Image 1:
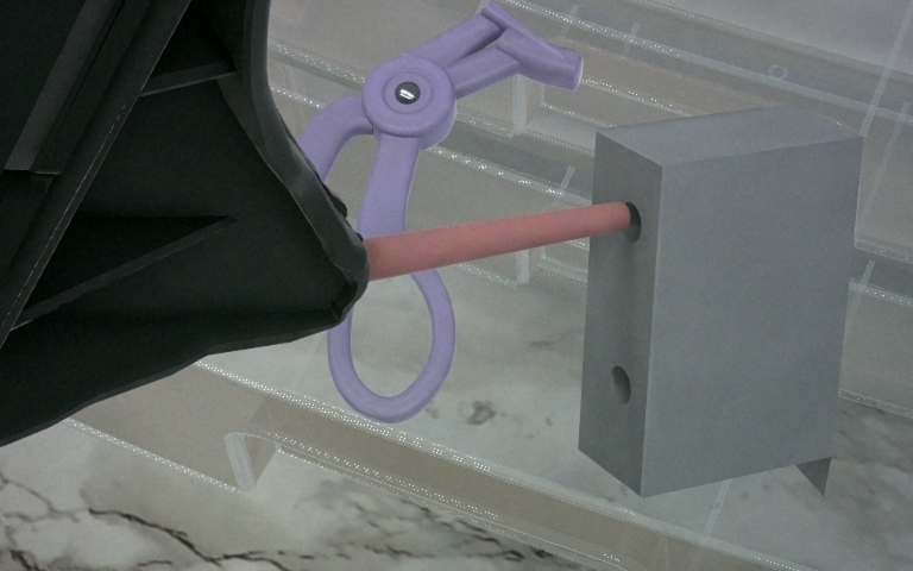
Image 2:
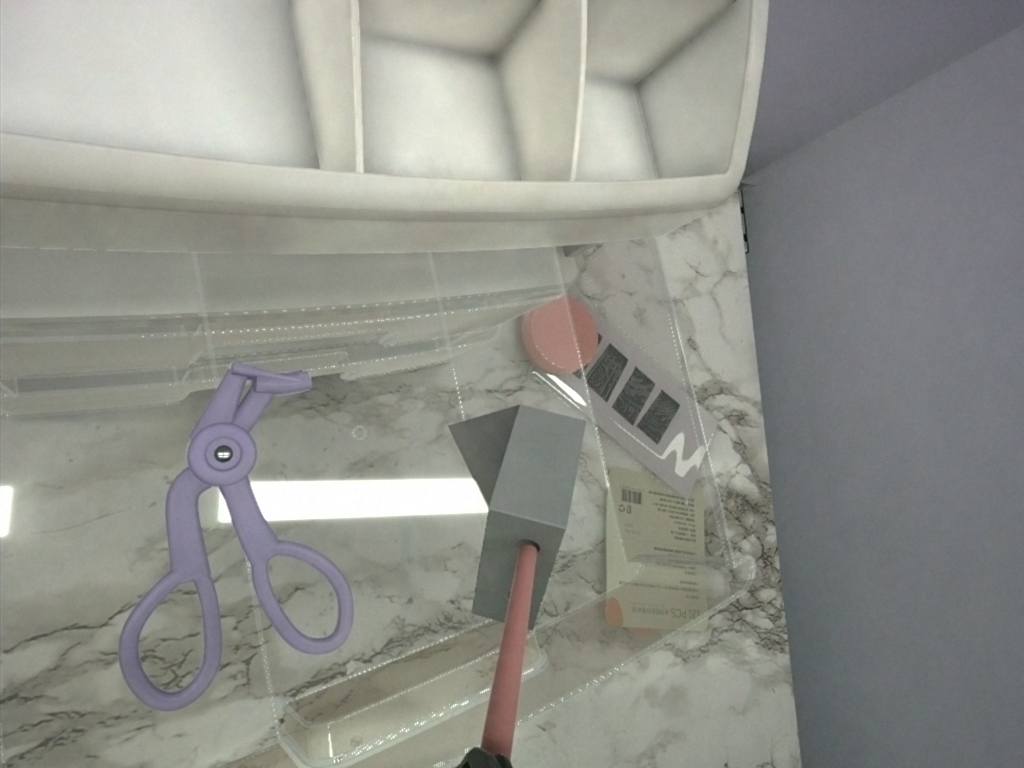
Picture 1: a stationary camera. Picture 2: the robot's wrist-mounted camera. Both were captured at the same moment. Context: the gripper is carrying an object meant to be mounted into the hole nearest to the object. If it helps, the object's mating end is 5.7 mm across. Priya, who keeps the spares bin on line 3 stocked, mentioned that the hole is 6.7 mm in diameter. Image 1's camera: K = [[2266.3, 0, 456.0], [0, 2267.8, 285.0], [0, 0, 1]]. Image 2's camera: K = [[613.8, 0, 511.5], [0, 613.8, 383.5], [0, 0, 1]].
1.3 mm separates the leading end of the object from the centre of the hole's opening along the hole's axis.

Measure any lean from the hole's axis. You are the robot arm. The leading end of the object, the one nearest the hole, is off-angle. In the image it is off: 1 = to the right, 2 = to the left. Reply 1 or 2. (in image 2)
2

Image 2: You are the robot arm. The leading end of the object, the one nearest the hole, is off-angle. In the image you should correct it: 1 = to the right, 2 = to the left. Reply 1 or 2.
1

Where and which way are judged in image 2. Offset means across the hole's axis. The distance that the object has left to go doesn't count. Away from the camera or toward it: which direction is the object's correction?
Away from the camera.

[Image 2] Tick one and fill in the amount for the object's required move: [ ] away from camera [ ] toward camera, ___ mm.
Away from camera, 1.5 mm
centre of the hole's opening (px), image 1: (630, 222)
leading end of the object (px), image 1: (624, 214)
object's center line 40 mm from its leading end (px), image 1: (415, 251)
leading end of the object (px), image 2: (528, 547)
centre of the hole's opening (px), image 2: (528, 546)
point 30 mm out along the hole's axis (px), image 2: (503, 653)
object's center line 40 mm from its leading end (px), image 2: (503, 702)
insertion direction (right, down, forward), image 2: [0.22, -0.65, 0.73]
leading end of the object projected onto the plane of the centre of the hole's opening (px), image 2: (529, 543)
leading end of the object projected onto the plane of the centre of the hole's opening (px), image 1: (631, 213)

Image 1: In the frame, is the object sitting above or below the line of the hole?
Above

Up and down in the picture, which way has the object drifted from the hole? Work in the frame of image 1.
Up

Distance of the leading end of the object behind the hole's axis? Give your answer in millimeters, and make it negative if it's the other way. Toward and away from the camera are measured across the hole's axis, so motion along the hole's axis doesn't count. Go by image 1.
-0.8
